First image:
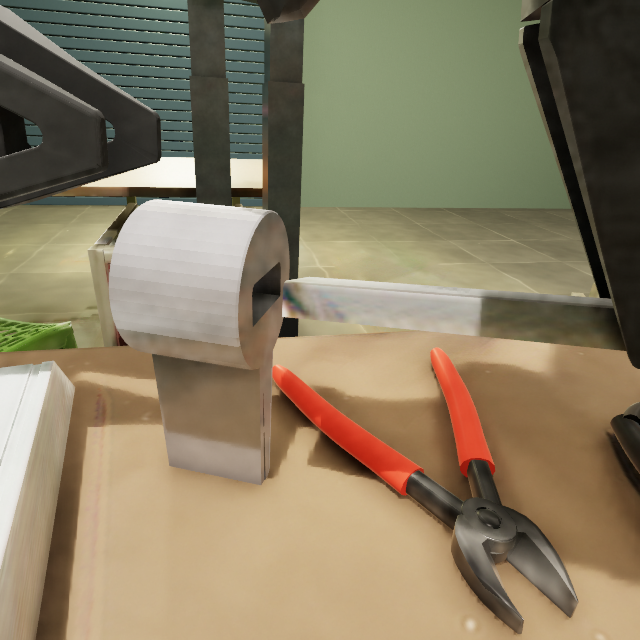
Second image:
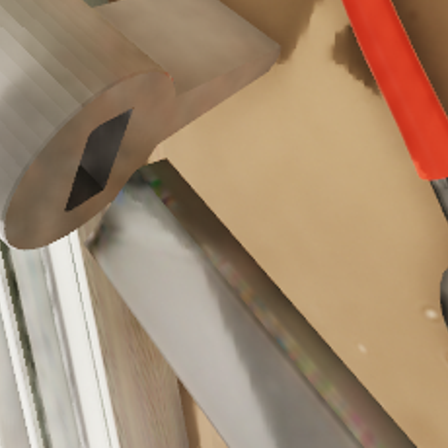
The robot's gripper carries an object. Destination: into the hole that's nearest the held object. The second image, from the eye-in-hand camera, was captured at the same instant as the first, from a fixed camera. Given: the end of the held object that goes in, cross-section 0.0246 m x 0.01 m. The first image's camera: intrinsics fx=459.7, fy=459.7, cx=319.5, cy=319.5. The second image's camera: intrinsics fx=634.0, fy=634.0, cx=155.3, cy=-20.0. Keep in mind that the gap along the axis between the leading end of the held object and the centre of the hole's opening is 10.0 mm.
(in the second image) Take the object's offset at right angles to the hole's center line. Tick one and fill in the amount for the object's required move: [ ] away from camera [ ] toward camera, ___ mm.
Toward camera, 1 mm

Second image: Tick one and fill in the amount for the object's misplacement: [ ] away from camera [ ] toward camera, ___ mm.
Away from camera, 1 mm

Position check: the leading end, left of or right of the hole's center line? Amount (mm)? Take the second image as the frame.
2 mm left

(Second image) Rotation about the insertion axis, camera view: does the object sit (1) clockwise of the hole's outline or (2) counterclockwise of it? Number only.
1

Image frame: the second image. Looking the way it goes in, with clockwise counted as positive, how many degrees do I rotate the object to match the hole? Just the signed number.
-14
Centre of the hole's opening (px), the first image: [267, 291]
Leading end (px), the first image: [297, 295]
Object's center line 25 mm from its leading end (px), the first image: [378, 301]
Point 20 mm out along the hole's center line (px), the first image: [330, 299]
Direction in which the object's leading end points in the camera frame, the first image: [-0.96, -0.09, 0.27]
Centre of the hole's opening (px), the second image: [97, 162]
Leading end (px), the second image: [123, 202]
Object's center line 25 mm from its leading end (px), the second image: [201, 301]
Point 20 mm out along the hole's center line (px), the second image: [161, 227]
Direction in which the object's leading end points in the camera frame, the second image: [-0.63, -0.59, 0.50]
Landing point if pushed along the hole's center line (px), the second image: [92, 170]
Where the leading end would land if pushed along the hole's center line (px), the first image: [265, 290]
